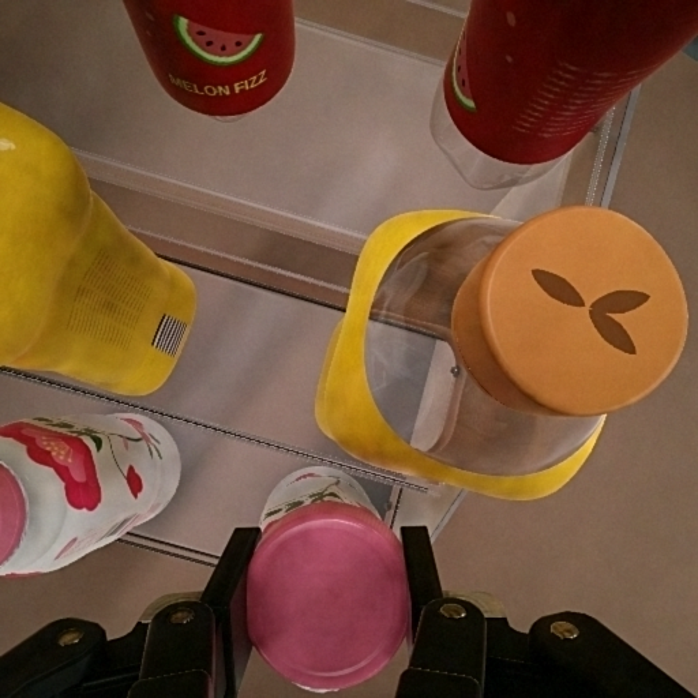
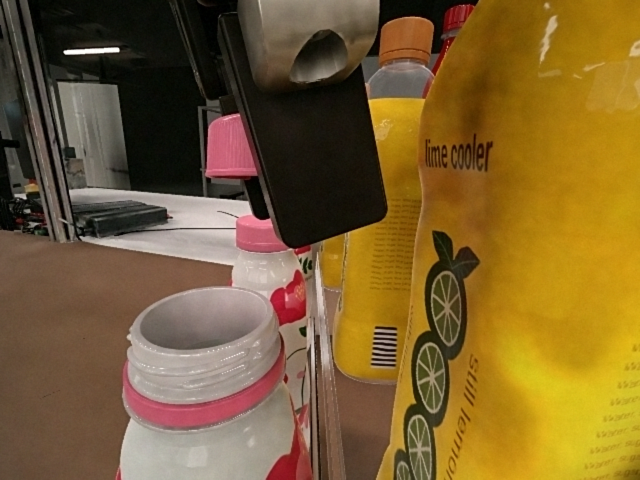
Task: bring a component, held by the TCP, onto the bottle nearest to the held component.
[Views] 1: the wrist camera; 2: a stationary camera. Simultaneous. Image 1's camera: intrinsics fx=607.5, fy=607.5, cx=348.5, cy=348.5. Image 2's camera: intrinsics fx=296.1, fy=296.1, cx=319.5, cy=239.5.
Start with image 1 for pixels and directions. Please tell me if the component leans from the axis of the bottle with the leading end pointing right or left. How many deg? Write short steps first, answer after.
Leading end at (329, 586)
10 mm back along its center line: (326, 598)
If it were straight, that would be at (330, 599)
The difference has a component of 4.3 px left
At about 4.38 px/mm, that's 4.3 / 4.38 = 1.0 mm
Its back end leans asin(1.0 / 10) = 6° that way, so its leading end points right
Answer: 6° right
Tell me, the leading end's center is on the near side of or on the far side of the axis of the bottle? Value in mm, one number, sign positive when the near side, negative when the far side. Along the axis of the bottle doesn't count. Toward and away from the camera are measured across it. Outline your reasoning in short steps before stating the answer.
Image 1: leading end at (329, 586), bottle at (326, 631)
Image 2: leading end at (291, 178), bottle at (207, 312)
Let g be the gap along the axis, d the offset away from image 1's camera, and s the offset to the right in image 1
s ≈ 2.0 mm
In image 1 it looks -9.7 mm out along the axis: 0.32 g + 0.95 d - 0.01 s = -9.7
In image 2 it looks 30.1 mm out along the axis: 0.88 g - 0.01 d - 0.47 s = 30.1
Solving: g = 35.0 mm, d = -22.0 mm
Answer: +22.0
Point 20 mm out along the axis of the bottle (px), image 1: (328, 657)
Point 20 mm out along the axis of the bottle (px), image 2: (202, 239)
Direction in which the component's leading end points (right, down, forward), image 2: [-0.01, 0.98, 0.17]
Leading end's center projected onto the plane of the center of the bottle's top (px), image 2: (290, 303)
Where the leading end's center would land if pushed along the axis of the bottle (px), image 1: (326, 554)
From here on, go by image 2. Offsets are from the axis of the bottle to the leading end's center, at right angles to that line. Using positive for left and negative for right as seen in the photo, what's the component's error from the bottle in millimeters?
-22.1 mm
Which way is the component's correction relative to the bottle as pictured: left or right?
Left
